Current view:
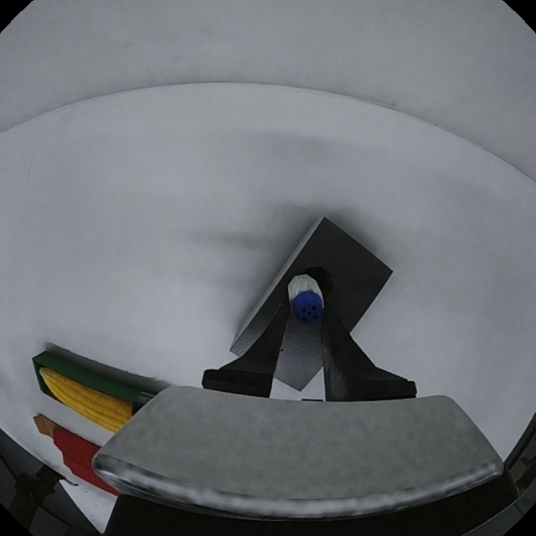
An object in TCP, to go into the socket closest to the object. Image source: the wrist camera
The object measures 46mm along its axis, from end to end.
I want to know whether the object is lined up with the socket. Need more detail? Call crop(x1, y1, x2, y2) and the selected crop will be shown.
crop(240, 230, 370, 360)
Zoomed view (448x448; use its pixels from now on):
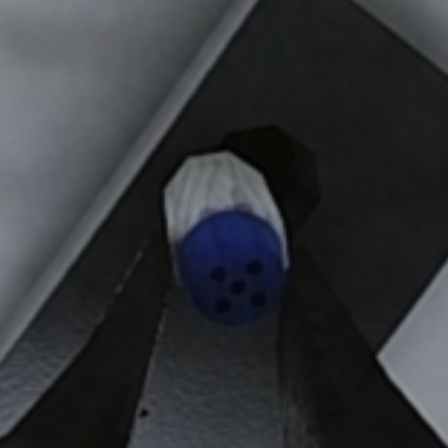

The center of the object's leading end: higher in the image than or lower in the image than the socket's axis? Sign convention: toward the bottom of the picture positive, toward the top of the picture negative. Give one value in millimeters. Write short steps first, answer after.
Leading end at (214, 198), socket at (260, 187)
Gap along the axis ≈ 1.6 mm
Pushed straight in, it lands at (213, 197)
Its miss has a component of 9.5 px toward the bottom of the picture
Scale that way ≈ 4.28 px/mm
Offset = 9.5 / 4.28 = 2.2 mm
So: 2.2

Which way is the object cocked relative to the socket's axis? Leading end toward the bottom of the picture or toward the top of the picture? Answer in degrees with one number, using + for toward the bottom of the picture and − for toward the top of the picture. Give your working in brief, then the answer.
Leading end at (214, 198)
30 mm back along its center line: (228, 251)
If it were straight, that would be at (234, 229)
The difference has a component of 22.0 px toward the bottom of the picture
At about 5.0 px/mm, that's 22.0 / 5.0 = 4.4 mm
Its tail end leans asin(4.4 / 30) = 8° that way, so its leading end points toward the top of the picture
So: -8

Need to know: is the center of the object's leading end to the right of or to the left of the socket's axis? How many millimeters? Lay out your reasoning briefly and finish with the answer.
Leading end at (214, 198), socket at (260, 187)
Gap along the axis ≈ 1.6 mm
Pushed straight in, it lands at (213, 197)
Its miss has a component of 46.7 px to the left
Scale that way ≈ 4.29 px/mm
Offset = 46.7 / 4.29 = 10.9 mm
So: Left, 10.9 mm

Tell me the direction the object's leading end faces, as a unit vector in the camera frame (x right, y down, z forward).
[0.04, -0.26, 0.96]

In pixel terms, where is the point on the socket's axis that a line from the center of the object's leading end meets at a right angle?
(261, 188)

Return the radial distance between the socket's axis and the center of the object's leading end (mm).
11.1 mm
